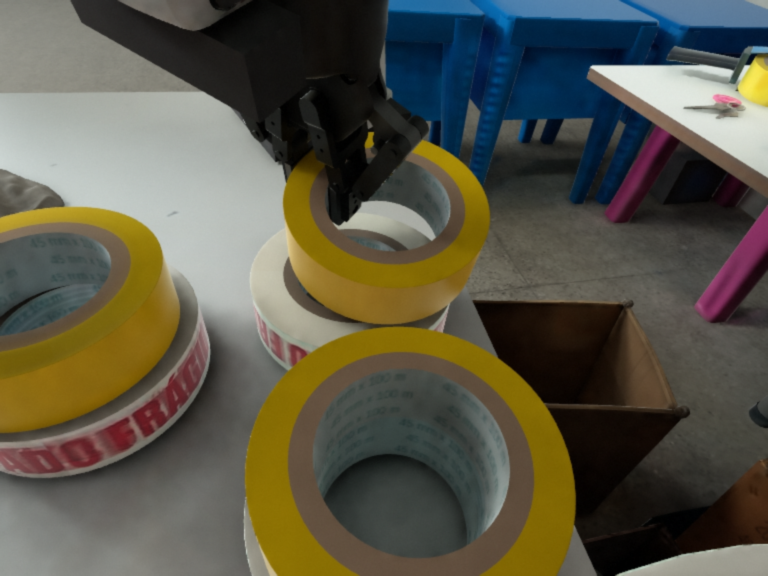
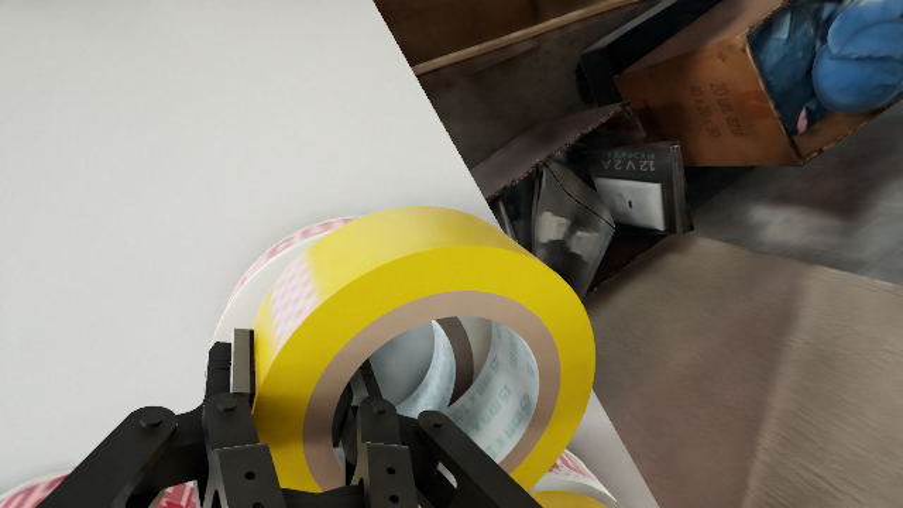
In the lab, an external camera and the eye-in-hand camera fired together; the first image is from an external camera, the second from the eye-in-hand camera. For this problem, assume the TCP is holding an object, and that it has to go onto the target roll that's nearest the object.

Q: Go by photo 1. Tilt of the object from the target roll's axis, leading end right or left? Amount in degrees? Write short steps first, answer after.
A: Leading end at [381, 242]
30 mm back along its center line: [386, 213]
If it were straight, that would be at [385, 206]
The difference has a component of 1.5 px right
At about 1.55 px/mm, that's 1.5 / 1.55 = 1.0 mm
Its tail end leans asin(1.0 / 30) = 2° that way, so its leading end points left
Final answer: left, 2°
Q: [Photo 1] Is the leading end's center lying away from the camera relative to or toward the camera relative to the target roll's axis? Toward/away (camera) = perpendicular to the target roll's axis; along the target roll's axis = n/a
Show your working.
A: Photo 1: leading end at [381, 242], target roll at [353, 270]
Photo 2: leading end at [408, 351], target roll at [372, 380]
Let g be the gap along the axis, d the offset away from photo 1's camera, and s the offset to the right in photo 1
s ≈ 18.6 mm
In photo 1 it looks 20.3 mm out along the axis: 0.74 g + 0.67 d - 0.03 s = 20.3
In photo 2 it looks -6.4 mm out along the axis: 0.43 g - 0.9 d - 0.07 s = -6.4
Solving: g = 16.1 mm, d = 13.4 mm
Final answer: away
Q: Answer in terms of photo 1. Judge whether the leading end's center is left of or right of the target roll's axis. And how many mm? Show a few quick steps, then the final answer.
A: Leading end at [381, 242], target roll at [353, 270]
Gap along the axis ≈ 16.0 mm
Pushed straight on, it lands at [380, 260]
Its miss has a component of 26.4 px right
Scale that way ≈ 1.42 px/mm
Offset = 26.4 / 1.42 = 18.6 mm
Final answer: right, 18.6 mm
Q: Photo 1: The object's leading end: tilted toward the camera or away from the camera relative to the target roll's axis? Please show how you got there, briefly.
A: Leading end at [381, 242]
30 mm back along its center line: [386, 213]
If it were straight, that would be at [385, 206]
The difference has a component of 5.9 px toward the camera
At about 0.9 px/mm, that's 5.9 / 0.9 = 6.6 mm
Its tail end leans asin(6.6 / 30) = 13° that way, so its leading end points away from the camera
Final answer: away
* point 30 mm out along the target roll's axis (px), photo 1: [354, 236]
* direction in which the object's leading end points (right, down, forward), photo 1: [-0.10, 0.54, 0.84]
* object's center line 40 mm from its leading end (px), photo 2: [440, 410]
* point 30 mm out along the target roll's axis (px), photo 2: [382, 411]
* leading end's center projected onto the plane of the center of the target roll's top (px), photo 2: [401, 338]
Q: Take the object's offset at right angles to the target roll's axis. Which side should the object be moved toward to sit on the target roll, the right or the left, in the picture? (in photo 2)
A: left
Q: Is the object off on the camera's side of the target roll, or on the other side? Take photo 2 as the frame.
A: the camera's side
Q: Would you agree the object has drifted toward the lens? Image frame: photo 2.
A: Yes
